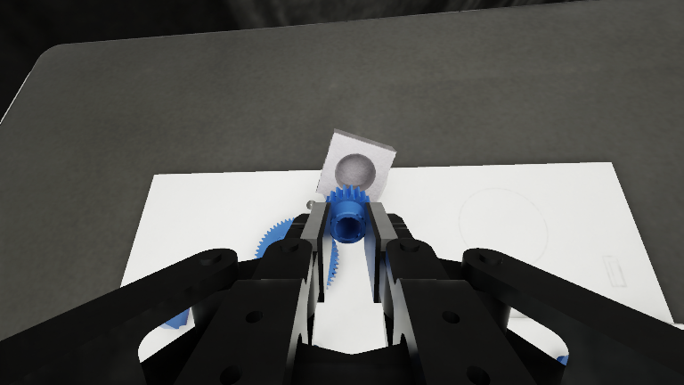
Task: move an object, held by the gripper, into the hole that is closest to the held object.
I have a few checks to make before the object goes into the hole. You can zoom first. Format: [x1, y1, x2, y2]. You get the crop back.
[300, 120, 430, 250]
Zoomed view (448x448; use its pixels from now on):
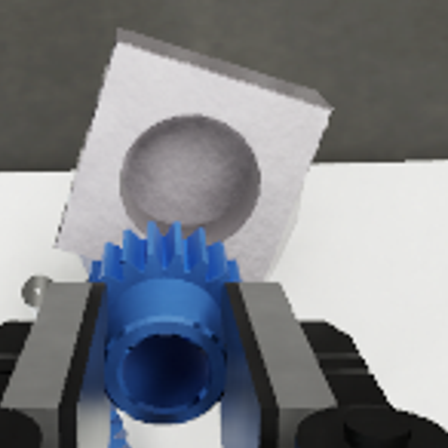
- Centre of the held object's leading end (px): (164, 294)
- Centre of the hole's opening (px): (189, 184)
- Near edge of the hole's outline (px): (183, 114)
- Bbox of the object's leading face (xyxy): [84, 221, 244, 362]
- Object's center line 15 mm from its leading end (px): (165, 350)
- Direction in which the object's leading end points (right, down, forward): [0.01, -0.42, 0.91]
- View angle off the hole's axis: 17.0°
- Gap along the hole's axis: 28.1 mm
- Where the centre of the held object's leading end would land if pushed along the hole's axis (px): (161, 227)
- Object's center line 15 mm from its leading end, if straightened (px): (166, 343)
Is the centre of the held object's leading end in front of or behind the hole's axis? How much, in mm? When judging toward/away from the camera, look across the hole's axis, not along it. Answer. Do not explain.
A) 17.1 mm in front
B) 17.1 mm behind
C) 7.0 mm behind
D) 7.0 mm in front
C
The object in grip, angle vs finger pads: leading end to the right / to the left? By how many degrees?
Left, 0.2°
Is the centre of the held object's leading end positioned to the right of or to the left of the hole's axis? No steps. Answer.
Left
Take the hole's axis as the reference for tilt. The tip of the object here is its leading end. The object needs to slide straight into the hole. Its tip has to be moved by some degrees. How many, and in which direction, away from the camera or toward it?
4.1 degrees, away from the camera.
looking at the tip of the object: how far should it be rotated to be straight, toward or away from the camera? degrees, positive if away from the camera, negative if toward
+4.1°
